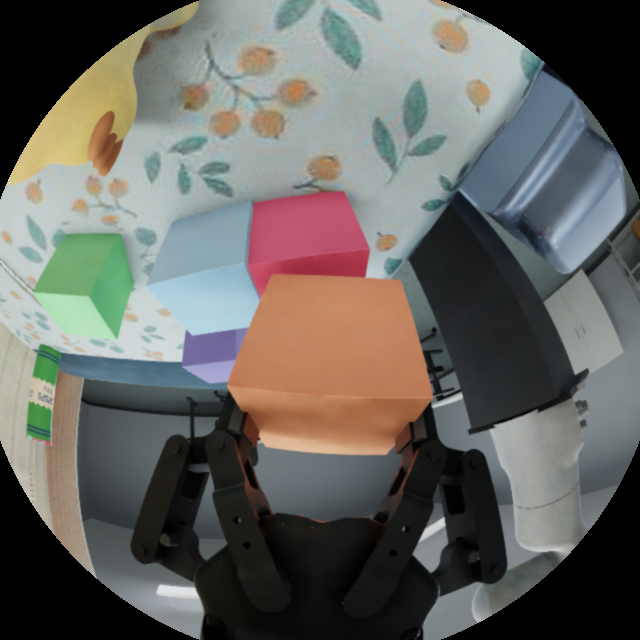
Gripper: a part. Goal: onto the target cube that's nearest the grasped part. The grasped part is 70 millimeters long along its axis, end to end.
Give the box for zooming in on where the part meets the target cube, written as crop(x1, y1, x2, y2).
crop(150, 180, 490, 520)
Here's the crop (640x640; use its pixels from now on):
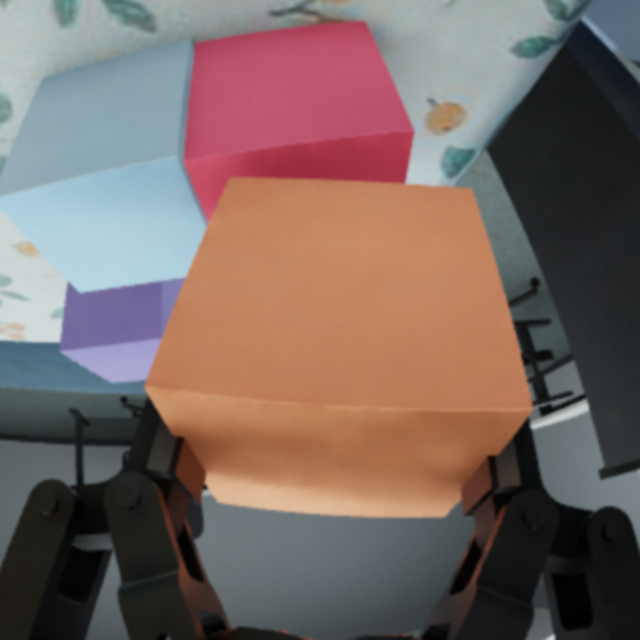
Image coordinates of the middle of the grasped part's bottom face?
(346, 270)
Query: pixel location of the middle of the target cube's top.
(307, 214)
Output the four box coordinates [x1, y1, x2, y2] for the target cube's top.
[181, 129, 416, 275]
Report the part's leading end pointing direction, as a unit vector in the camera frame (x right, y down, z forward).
[0.08, -0.68, 0.73]
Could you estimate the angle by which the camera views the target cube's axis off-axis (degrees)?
53°
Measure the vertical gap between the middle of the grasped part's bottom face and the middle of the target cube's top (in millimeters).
25 mm
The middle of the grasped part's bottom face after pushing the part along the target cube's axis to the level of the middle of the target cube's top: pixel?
(334, 211)
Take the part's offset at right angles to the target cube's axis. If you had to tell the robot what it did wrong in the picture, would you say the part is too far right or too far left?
I'd say it's too far right.
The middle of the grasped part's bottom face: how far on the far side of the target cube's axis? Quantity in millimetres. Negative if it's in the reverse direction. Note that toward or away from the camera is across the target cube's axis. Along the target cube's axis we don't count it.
2
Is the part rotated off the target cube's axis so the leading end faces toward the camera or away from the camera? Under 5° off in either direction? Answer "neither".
away
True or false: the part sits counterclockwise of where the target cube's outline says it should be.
False.
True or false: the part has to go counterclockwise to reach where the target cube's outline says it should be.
True.
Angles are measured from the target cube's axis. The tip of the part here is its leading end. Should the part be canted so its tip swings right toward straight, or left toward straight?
Left
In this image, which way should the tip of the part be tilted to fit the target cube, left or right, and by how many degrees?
Left, 11 degrees
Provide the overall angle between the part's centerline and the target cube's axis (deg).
21°
